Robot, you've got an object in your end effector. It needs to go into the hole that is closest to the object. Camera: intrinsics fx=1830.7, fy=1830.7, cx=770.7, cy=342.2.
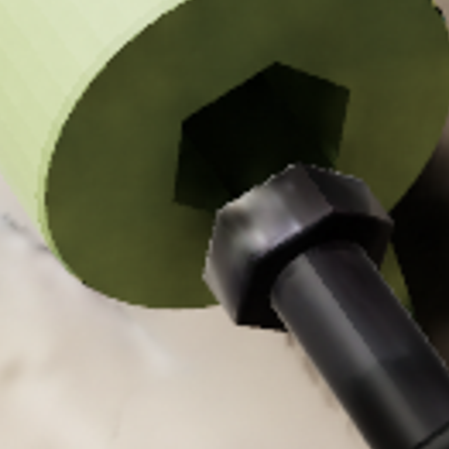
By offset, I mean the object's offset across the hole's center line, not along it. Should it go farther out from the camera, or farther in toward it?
Farther in toward the camera, 4 mm.
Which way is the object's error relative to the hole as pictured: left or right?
Left
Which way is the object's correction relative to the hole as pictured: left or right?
Right
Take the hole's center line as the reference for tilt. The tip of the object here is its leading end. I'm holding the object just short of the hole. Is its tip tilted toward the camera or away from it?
Toward the camera.
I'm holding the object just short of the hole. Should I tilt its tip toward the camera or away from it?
Away from the camera.
